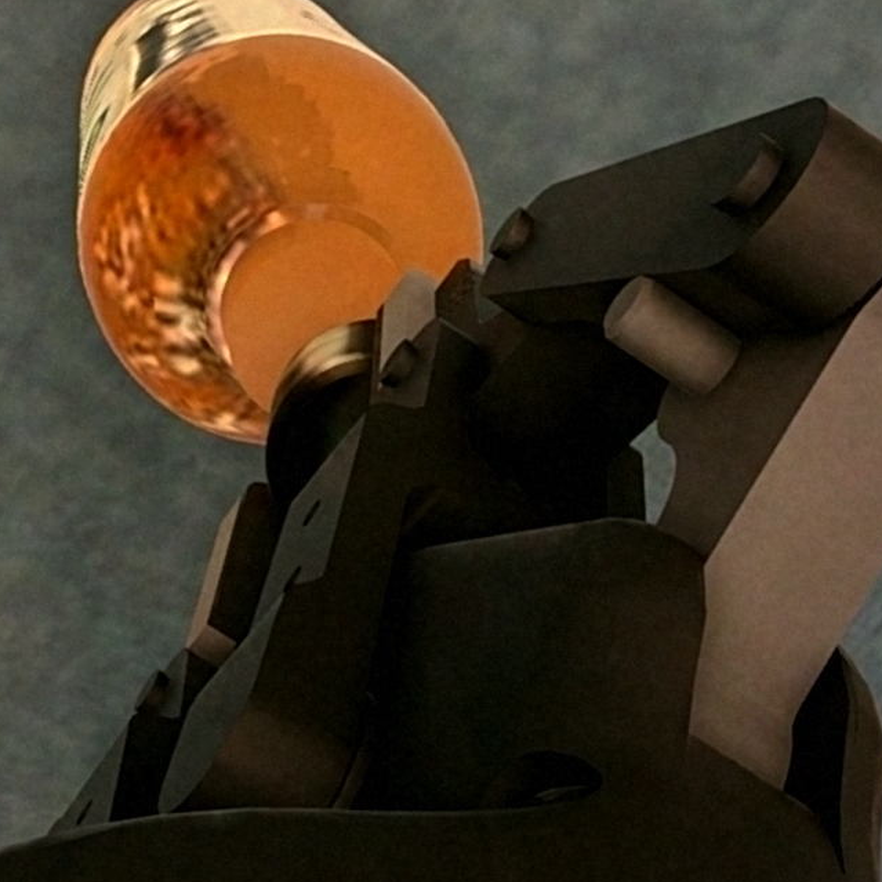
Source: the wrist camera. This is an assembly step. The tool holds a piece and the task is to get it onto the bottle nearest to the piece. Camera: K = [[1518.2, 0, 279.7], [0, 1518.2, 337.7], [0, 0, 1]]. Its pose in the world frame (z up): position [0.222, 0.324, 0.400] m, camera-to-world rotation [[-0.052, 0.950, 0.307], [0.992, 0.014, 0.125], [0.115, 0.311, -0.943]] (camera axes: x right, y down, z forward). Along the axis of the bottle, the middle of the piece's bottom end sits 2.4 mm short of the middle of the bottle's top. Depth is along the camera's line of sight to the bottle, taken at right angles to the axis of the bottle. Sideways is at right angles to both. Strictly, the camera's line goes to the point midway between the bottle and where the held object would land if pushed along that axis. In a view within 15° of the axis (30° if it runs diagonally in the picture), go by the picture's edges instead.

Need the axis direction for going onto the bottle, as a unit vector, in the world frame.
[0.00, 0.00, -1.00]
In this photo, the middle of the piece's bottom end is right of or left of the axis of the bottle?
right
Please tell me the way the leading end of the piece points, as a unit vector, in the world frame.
[-0.04, 0.15, -0.99]
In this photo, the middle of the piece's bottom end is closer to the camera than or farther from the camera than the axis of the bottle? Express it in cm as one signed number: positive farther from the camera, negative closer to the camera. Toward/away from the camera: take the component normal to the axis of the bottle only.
1.3
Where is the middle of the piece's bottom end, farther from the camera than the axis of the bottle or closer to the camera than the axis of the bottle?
farther
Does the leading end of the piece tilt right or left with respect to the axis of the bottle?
right
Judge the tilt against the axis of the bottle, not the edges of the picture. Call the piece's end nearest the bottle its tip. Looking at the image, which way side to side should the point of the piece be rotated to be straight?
Left
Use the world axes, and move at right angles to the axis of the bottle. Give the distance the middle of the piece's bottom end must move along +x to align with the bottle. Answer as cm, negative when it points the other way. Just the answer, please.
-1.1
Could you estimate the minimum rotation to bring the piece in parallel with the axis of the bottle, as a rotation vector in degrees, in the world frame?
[-9, -2, 0]
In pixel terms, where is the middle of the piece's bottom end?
[382, 422]
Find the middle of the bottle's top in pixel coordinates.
[324, 337]
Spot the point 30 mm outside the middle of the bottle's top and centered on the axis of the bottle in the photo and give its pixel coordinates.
[362, 419]
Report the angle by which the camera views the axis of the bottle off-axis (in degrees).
20°
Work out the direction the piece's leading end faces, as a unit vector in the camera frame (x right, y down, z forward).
[0.04, -0.34, 0.94]
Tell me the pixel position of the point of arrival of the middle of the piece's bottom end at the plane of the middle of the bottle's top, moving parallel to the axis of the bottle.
[379, 415]
